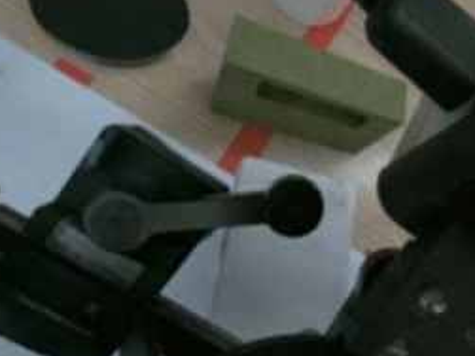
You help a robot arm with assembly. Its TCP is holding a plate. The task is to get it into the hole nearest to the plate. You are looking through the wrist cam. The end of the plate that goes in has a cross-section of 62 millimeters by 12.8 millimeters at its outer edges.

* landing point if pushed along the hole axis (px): x=312, y=96

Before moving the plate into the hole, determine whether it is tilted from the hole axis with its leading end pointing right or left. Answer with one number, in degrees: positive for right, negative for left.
0
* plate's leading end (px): x=300, y=171
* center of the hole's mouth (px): x=313, y=107

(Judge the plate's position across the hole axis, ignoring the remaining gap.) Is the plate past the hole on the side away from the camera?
No

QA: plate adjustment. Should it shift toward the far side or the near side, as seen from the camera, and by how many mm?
Far side, 11 mm
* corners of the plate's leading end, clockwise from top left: x=244, y=152, x=357, y=182, x=347, y=187, x=239, y=160
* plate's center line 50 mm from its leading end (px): x=285, y=269
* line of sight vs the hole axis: 61°
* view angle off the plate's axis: 71°
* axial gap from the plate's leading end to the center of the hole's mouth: 44 mm
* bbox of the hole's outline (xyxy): [254, 80, 371, 129]
